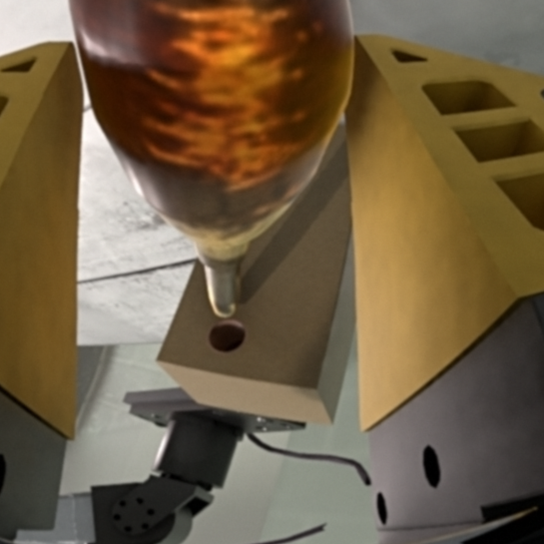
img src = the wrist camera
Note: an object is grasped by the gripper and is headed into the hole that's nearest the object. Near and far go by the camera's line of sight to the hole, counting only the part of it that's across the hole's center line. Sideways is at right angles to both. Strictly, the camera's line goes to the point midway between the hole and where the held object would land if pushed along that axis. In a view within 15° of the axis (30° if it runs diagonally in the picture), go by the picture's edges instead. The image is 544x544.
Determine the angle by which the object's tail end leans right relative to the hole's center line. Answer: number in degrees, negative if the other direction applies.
11

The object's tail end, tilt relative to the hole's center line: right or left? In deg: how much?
Right, 11°

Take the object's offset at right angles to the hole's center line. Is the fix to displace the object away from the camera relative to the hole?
No
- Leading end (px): [225, 308]
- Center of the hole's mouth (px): [226, 336]
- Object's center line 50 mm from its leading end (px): [216, 192]
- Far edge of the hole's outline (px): [218, 322]
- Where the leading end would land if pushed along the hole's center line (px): [226, 311]
